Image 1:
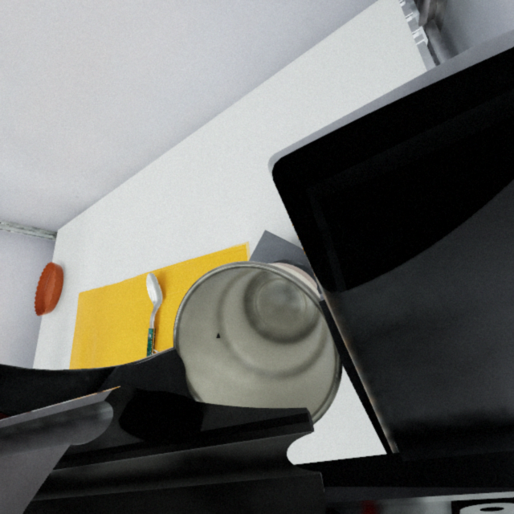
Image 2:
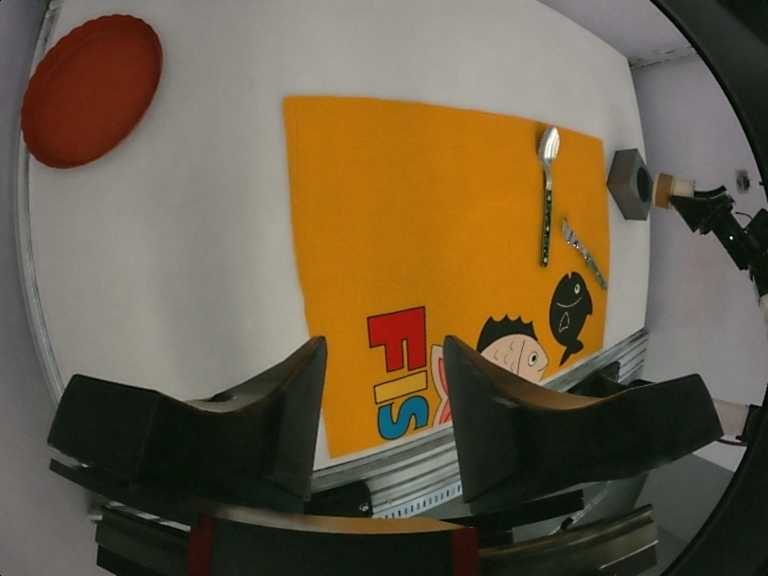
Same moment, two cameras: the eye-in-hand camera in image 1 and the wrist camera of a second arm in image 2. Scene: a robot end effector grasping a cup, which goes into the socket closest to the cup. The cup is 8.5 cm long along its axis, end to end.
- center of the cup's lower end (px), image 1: (280, 303)
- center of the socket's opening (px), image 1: (283, 296)
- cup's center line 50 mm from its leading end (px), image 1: (265, 324)
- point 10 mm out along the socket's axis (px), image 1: (278, 296)
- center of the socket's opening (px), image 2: (643, 184)
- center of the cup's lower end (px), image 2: (654, 188)
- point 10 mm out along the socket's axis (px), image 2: (647, 184)
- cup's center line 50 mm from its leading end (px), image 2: (677, 194)
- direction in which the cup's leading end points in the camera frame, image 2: [-0.59, -0.35, 0.73]
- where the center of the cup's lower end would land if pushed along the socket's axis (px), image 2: (644, 188)
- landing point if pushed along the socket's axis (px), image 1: (290, 303)

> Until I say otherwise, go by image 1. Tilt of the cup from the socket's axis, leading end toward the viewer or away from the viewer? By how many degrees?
away, 14 degrees

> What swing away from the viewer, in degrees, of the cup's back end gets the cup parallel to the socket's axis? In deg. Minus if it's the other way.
14

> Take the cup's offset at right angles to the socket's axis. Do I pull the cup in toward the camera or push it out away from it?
Push it out away from the camera, 7.3 mm.

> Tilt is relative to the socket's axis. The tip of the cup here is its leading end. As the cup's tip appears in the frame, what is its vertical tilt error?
Tip tilted up

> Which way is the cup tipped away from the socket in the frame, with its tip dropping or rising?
rising

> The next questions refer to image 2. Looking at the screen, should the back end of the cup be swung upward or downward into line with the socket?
upward

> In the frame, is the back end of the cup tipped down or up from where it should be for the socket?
down

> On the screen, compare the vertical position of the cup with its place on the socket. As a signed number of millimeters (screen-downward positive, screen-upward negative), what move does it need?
-7.6 mm

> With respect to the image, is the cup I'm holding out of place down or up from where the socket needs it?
down
